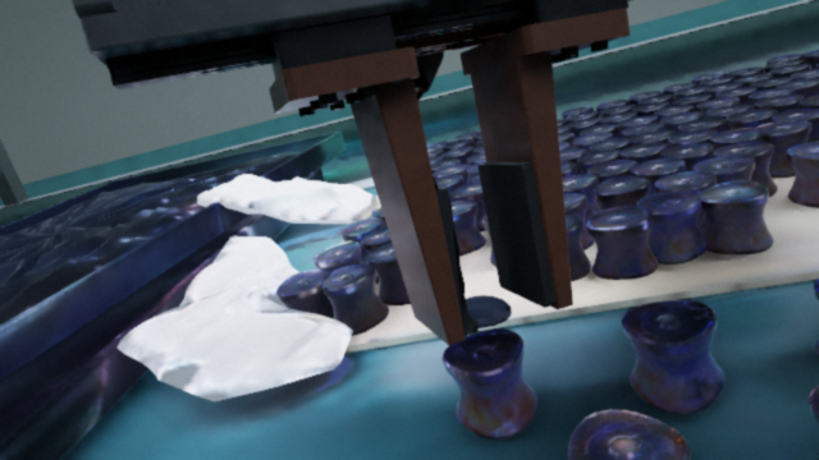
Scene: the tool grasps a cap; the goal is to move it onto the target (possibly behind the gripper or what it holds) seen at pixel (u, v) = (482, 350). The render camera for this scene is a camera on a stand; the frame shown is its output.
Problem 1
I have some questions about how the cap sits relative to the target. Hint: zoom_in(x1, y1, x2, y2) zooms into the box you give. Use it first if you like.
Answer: zoom_in(420, 260, 580, 420)
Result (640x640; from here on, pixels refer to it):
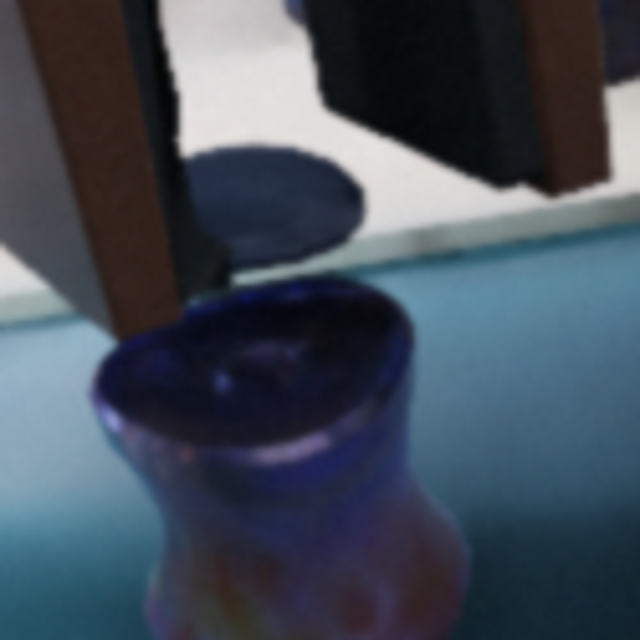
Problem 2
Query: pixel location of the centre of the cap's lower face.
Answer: [226, 218]
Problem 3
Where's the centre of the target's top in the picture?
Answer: [252, 360]
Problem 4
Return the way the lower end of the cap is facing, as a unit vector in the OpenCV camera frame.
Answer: [0.17, 0.95, 0.25]
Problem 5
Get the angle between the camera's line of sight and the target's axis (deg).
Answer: 60°
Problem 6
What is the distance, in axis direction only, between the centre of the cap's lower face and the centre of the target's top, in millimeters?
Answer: 9.8 mm
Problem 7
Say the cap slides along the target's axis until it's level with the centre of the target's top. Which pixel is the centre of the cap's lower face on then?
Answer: [257, 339]
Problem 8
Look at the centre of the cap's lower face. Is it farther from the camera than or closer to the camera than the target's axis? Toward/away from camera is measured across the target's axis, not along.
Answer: Farther
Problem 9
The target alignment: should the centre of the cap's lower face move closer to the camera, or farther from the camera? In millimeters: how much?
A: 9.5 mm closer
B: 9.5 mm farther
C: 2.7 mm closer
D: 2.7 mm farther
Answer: C
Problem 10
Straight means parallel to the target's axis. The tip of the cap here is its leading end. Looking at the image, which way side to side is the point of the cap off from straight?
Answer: Left
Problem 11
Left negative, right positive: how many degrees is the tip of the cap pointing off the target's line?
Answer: -5°
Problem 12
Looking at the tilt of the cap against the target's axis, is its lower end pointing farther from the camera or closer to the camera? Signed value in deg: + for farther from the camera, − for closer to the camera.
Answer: -4
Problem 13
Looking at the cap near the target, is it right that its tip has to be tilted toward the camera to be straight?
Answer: No
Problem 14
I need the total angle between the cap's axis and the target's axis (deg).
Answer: 6°
